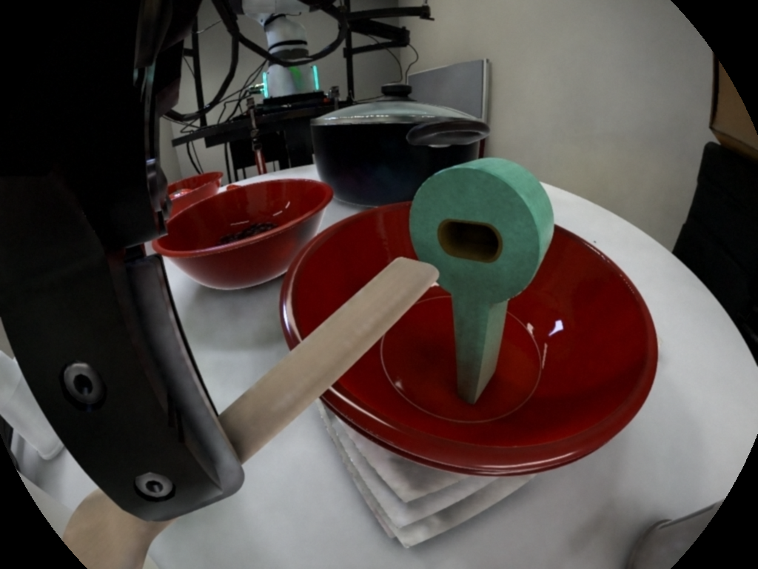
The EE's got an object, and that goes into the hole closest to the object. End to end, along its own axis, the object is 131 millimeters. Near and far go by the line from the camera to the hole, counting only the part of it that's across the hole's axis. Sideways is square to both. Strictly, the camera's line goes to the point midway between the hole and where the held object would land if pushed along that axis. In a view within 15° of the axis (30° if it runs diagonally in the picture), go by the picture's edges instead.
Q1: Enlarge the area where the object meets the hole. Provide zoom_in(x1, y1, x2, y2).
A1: zoom_in(260, 170, 560, 470)
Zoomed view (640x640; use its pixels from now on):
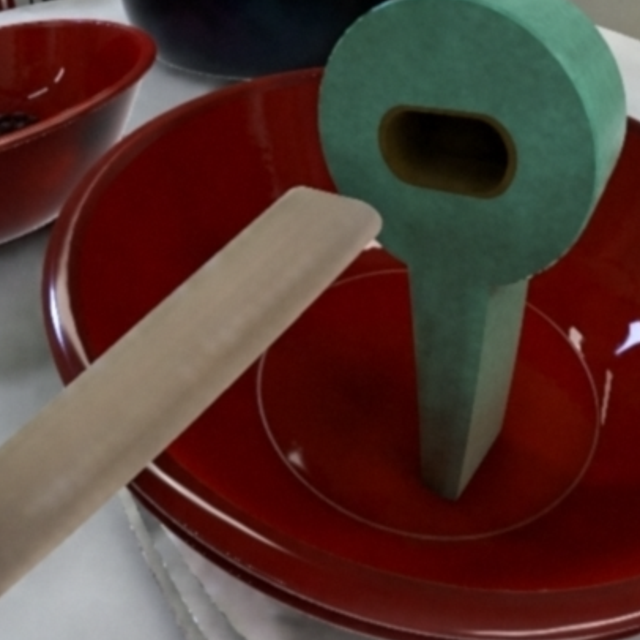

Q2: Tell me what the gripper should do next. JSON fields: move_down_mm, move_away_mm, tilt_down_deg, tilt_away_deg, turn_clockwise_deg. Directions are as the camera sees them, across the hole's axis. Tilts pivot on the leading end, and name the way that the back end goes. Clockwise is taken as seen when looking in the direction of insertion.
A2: {"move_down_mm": 2.8, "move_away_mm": -1.3, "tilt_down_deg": -5, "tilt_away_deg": -9, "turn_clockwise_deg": 0}
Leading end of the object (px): (338, 206)
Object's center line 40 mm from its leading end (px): (53, 465)
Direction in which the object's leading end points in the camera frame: [0.67, -0.58, 0.47]
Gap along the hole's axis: 21.8 mm
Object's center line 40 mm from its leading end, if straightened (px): (33, 432)
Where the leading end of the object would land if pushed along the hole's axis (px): (425, 140)
